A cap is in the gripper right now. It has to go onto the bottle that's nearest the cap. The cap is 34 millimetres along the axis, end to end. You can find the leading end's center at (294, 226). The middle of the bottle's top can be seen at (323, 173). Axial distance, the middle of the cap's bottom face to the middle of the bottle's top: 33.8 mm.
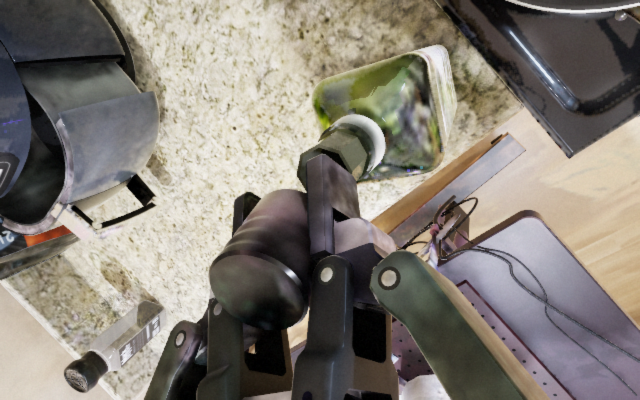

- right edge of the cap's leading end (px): (336, 231)
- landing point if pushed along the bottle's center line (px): (326, 192)
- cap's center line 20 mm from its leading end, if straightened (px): (268, 254)

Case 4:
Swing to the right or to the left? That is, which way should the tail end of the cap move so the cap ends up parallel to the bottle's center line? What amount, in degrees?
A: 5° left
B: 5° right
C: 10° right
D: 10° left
A

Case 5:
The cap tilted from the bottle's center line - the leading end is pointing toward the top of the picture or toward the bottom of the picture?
up

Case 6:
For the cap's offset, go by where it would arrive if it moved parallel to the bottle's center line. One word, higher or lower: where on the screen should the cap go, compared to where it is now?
higher

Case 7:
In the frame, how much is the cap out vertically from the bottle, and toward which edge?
8.8 mm, toward the bottom edge

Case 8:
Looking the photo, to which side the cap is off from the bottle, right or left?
Right

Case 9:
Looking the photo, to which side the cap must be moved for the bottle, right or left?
Left
